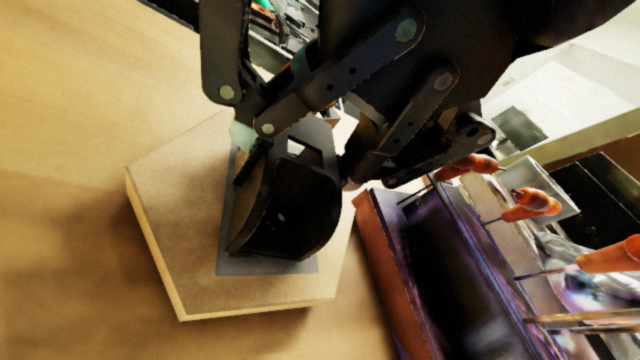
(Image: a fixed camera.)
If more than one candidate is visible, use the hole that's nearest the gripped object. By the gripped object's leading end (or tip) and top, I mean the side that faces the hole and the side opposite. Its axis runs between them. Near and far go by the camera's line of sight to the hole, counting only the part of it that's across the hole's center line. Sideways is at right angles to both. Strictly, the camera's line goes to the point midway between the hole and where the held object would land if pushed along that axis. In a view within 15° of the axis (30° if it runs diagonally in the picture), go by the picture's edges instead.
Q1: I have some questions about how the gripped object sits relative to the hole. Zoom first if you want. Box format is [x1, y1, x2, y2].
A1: [140, 40, 410, 310]
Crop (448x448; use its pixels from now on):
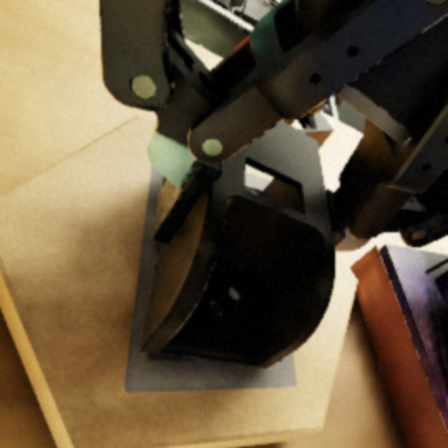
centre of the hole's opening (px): (219, 254)
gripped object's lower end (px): (217, 256)
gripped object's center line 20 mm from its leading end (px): (243, 230)
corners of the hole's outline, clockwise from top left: (165, 160), (263, 191), (282, 362), (146, 359)
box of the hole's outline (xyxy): [146, 160, 282, 362]
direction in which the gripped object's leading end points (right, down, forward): [-0.60, 0.52, 0.61]
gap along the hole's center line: 3 mm
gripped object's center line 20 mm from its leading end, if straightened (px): (239, 229)
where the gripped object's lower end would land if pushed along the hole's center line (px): (214, 260)
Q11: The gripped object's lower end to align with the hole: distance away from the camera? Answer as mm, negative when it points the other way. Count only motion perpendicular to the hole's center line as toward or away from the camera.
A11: 4
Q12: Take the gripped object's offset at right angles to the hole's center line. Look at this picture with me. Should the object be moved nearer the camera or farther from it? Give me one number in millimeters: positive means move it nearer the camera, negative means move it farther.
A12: -4 mm
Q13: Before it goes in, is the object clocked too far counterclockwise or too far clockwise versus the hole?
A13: clockwise
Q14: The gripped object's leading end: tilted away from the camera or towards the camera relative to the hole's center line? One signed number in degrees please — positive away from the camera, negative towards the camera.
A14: -3
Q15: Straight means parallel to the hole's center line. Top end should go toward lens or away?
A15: toward
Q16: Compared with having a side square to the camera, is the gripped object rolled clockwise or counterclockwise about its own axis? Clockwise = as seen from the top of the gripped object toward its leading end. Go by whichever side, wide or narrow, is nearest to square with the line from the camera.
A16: counterclockwise
